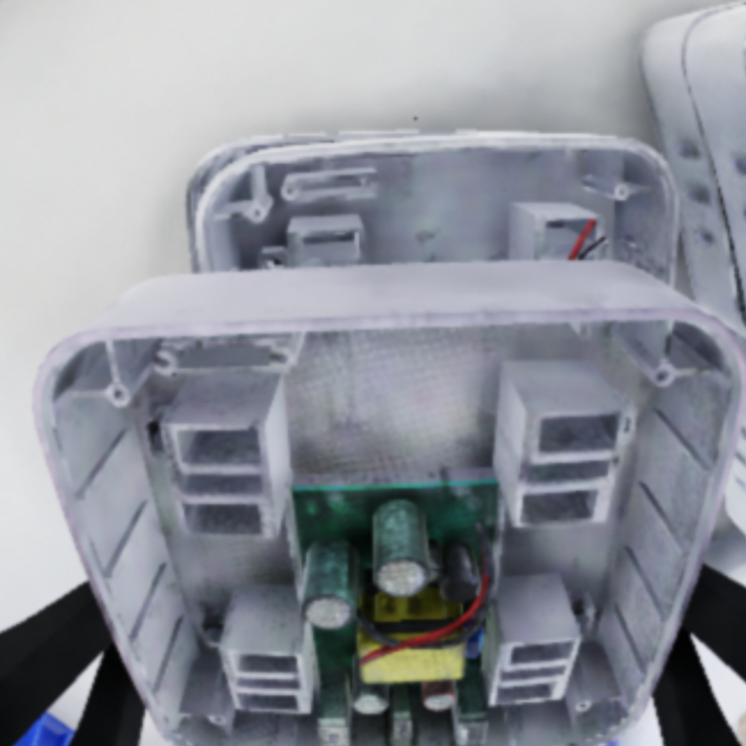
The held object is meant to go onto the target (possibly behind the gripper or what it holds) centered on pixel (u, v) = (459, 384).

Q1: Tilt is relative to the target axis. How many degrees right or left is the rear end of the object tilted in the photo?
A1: 5° left.
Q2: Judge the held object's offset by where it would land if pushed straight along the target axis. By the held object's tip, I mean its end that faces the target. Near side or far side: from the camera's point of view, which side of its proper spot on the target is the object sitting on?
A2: Far side
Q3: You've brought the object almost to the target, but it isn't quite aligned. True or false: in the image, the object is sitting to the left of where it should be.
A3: True
